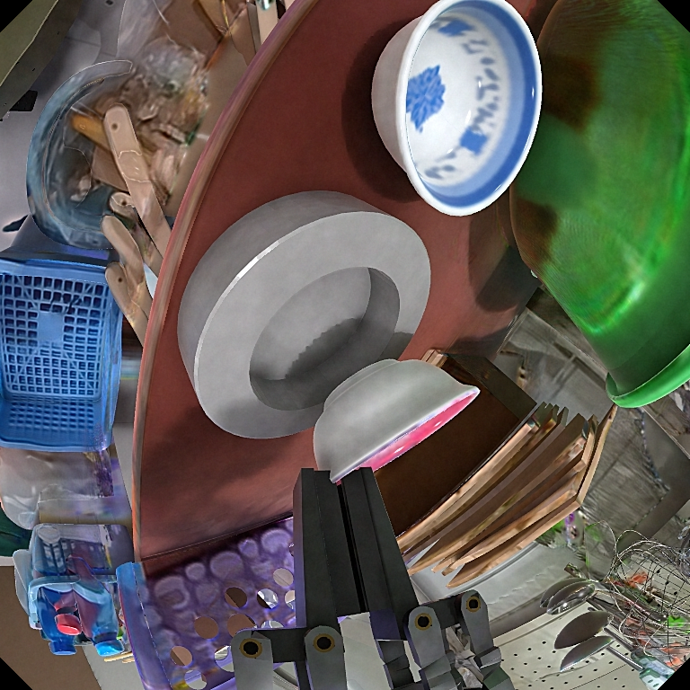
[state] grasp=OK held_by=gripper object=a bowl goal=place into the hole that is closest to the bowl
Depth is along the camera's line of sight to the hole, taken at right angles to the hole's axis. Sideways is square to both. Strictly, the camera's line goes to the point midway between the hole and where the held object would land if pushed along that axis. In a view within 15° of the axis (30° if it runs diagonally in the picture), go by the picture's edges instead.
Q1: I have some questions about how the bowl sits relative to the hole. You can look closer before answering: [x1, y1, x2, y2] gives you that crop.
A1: [190, 220, 480, 510]
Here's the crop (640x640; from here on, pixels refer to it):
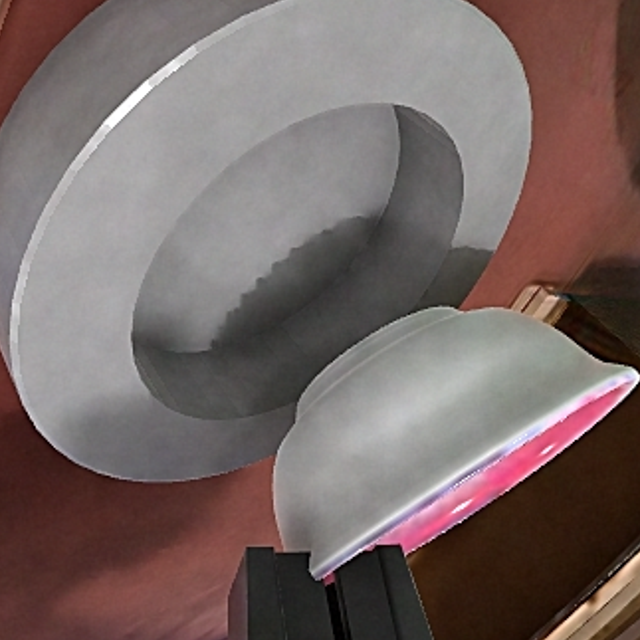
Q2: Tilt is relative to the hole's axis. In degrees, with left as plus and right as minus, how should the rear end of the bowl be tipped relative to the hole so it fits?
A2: -8.4°
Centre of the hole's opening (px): (315, 280)
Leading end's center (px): (379, 366)
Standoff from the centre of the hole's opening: 7.4 mm
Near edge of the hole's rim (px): (220, 172)
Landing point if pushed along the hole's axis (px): (360, 344)
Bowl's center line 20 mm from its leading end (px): (429, 442)
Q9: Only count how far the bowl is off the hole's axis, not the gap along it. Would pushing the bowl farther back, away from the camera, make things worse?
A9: Yes
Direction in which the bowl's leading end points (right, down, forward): [-0.50, -0.75, 0.42]
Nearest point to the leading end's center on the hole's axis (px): (337, 305)
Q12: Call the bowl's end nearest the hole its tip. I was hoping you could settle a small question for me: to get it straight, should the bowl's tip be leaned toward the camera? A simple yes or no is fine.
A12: No
